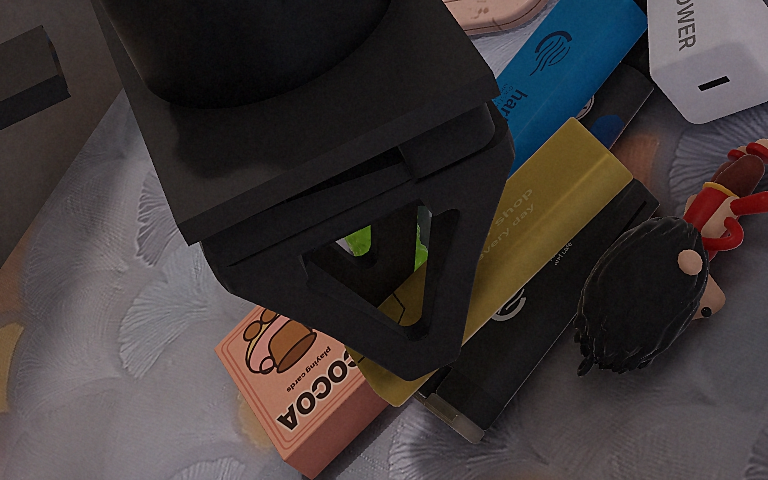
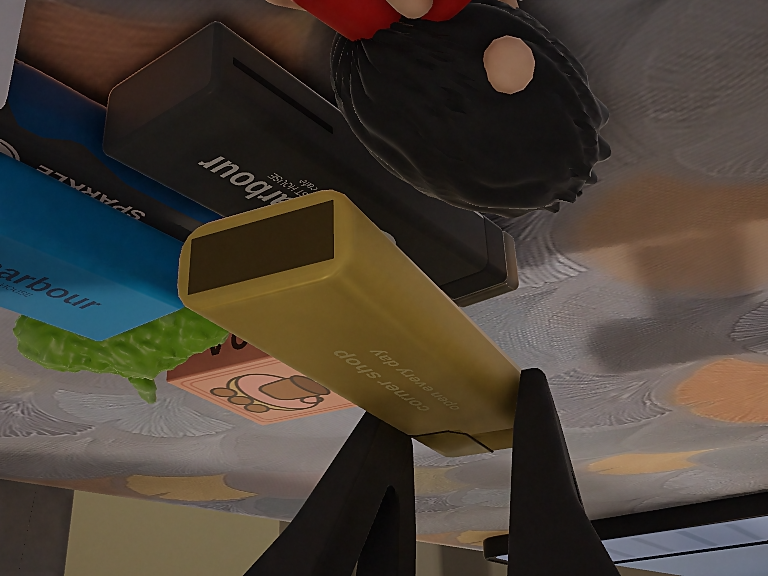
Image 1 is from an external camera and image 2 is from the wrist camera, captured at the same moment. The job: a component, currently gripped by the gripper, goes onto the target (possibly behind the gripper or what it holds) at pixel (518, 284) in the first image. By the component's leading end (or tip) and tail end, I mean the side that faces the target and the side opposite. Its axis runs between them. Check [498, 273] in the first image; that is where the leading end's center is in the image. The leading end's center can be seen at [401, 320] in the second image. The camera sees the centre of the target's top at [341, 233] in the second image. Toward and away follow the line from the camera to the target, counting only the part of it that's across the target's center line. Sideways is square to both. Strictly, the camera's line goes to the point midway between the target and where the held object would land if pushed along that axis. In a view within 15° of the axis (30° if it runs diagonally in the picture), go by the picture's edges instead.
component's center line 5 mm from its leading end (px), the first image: [487, 263]
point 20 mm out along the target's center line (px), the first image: [477, 246]
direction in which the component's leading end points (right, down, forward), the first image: [0.59, 0.49, 0.65]
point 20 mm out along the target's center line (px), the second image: [343, 344]
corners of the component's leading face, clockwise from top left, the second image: [184, 224], [340, 179], [542, 382], [436, 401]
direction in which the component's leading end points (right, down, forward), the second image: [-0.03, -0.90, 0.42]
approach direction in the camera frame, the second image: [-0.04, -0.90, 0.44]
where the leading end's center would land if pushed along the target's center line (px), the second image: [396, 220]
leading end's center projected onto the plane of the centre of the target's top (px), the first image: [535, 307]

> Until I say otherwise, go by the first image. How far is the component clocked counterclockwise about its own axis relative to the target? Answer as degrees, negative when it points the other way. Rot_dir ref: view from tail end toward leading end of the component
-12

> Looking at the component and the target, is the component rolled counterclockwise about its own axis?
no

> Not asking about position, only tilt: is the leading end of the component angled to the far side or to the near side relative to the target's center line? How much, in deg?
near side, 1 deg

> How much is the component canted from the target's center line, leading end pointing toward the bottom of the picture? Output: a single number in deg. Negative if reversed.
-1

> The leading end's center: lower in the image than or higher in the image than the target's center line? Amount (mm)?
lower, 1.5 mm

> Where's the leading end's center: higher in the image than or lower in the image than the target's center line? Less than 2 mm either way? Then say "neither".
neither

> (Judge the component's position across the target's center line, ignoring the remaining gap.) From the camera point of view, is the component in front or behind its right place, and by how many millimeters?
In front, 9.7 mm

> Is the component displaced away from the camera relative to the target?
No

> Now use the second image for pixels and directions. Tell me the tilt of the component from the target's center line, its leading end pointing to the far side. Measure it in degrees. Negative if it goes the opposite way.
-1

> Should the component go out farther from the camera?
Yes

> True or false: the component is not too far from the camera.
True
